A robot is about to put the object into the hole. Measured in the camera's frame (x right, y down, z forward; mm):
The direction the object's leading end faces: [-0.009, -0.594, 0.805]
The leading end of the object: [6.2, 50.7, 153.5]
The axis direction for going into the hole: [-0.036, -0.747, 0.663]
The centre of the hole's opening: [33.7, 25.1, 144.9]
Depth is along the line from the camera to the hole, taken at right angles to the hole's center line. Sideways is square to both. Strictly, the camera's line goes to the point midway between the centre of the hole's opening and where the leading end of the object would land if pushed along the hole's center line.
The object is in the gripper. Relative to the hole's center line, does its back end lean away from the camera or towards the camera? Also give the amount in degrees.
towards, 12°
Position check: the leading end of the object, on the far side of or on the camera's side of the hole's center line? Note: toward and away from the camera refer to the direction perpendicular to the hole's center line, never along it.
far side
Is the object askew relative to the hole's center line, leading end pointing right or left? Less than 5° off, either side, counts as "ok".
ok
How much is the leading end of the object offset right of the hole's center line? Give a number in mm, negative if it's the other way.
-31.4
